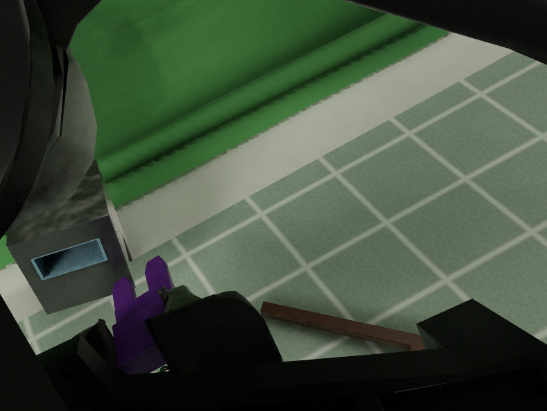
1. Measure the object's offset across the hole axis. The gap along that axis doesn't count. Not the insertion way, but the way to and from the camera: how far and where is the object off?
9.8 mm too far from the camera

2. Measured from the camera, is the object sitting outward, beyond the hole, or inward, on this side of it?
Outward

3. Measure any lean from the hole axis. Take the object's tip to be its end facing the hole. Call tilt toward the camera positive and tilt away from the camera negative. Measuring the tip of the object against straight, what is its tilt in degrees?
-4°

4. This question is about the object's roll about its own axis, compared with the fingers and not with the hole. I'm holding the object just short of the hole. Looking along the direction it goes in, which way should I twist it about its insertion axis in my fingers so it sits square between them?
Clockwise

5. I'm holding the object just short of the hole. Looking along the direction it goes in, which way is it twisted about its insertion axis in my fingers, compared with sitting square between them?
Counterclockwise

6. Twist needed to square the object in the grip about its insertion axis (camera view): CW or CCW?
CW

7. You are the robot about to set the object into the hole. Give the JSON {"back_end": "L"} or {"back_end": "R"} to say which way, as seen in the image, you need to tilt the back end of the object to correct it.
{"back_end": "R"}

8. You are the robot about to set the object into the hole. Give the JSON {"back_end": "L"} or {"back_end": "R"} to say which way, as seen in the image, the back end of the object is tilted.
{"back_end": "L"}

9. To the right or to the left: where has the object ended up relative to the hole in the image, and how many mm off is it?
To the right, 26.6 mm

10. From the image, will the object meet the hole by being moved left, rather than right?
Yes

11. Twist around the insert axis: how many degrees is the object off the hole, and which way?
20°, counterclockwise
